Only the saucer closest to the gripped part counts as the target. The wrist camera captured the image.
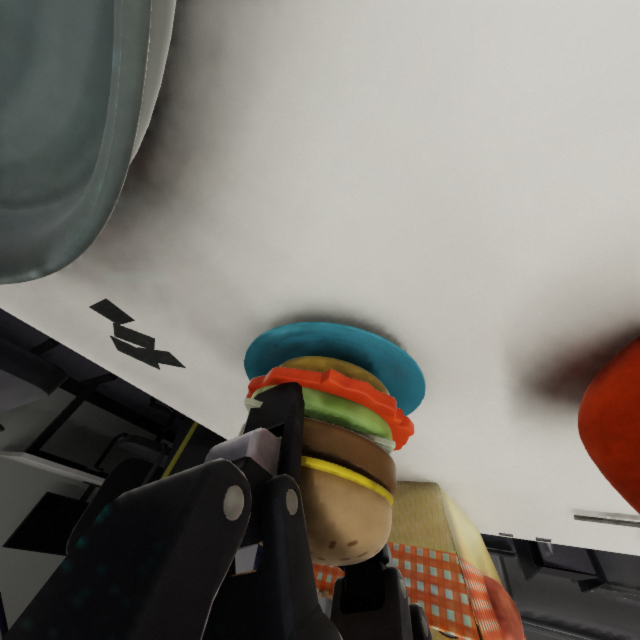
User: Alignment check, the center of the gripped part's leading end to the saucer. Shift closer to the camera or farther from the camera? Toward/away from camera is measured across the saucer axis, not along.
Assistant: farther
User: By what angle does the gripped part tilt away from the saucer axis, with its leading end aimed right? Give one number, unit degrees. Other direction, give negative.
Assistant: 2
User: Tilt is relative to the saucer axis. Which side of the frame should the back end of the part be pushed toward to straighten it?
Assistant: Right
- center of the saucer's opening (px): [330, 387]
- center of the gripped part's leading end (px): [330, 388]
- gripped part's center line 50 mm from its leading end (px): [306, 503]
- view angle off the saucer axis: 61°
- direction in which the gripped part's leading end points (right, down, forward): [0.21, -0.70, 0.69]
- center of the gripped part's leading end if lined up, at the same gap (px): [329, 393]
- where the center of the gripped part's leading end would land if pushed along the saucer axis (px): [331, 383]
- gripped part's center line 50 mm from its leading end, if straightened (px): [310, 503]
